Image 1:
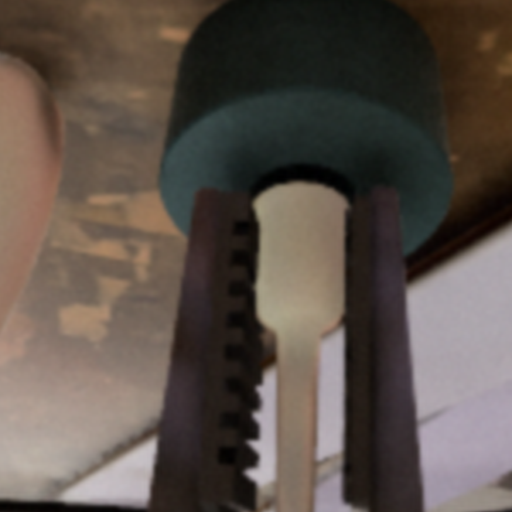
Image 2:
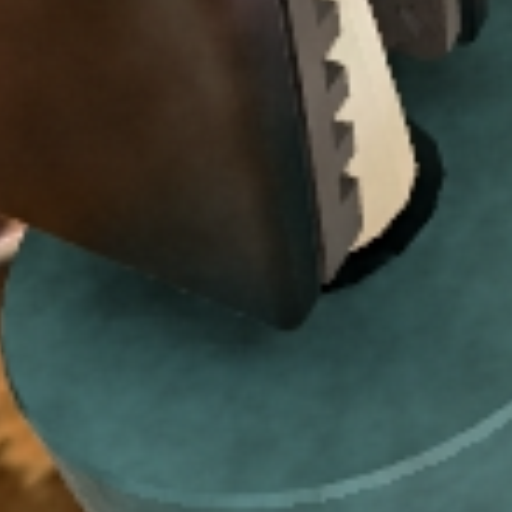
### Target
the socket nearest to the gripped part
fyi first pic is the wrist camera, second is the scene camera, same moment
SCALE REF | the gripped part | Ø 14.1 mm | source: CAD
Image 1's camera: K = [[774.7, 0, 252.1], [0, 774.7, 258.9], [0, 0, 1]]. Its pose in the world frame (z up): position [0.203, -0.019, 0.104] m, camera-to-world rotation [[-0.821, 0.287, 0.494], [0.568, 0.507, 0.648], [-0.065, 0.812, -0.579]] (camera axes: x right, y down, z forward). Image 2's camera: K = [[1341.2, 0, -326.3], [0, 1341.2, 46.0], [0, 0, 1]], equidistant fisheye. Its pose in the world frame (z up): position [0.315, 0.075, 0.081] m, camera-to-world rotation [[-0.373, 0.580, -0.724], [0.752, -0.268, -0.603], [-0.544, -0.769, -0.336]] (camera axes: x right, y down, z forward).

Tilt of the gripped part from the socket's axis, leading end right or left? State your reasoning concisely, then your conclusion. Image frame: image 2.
Leading end at x=301, y=181
10 mm back along its center line: x=263, y=54
If it were straight, that would be at x=245, y=52
The difference has a component of 16.0 px right
At about 17.57 px/mm, that's 16.0 / 17.57 = 0.9 mm
Its rear end leans asin(0.9 / 10) = 5° that way, so its leading end points left
Final answer: left
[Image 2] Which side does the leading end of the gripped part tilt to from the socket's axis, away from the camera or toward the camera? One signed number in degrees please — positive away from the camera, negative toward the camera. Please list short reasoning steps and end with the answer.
If it were straight, the gripped part would be seen about 52° from end-on
It's seen about 47° from end-on
Its rear end leans 52 - 47 = 5° toward the camera, so its leading end points away from the camera
Final answer: +5
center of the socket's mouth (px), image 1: x=303, y=200
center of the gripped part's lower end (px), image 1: x=300, y=209
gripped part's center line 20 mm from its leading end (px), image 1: x=297, y=332
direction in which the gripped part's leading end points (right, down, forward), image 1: [0.05, -0.88, 0.47]
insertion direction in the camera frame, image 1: [0.06, -0.81, 0.58]
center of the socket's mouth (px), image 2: x=316, y=200
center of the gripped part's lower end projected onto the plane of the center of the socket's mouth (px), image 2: x=310, y=203
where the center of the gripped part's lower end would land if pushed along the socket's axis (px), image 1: x=301, y=199
